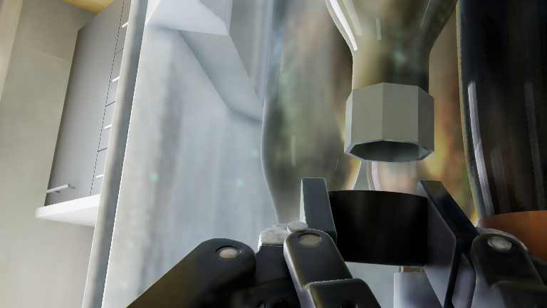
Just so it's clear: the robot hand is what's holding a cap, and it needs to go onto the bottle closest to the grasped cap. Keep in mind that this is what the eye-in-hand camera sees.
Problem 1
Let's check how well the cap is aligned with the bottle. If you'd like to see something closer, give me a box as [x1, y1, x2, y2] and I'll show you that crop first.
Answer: [320, 98, 530, 308]
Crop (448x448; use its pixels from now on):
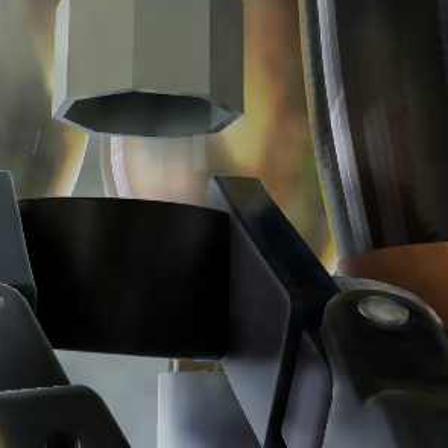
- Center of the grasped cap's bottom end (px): (118, 208)
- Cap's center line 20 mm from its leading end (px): (113, 353)
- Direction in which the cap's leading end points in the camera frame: [0.07, -0.98, 0.16]
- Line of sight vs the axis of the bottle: 75 degrees
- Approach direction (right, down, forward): [0.07, -0.96, 0.26]
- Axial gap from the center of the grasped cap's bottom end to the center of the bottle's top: 11.3 mm
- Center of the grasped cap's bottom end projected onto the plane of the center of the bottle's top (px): (120, 130)
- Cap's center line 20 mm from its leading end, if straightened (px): (116, 353)
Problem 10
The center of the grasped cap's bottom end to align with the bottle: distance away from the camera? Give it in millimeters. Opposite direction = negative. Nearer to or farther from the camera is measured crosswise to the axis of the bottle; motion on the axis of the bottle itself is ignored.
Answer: -7.5
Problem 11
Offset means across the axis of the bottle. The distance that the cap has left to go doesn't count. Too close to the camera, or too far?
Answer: Too far.
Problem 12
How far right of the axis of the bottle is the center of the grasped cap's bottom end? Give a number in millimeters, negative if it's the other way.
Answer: -3.2
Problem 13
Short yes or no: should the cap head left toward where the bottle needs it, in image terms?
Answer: No
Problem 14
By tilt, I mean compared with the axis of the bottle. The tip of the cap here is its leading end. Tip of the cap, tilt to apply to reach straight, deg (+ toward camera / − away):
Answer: -5°
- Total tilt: 6 degrees
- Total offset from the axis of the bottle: 8.2 mm
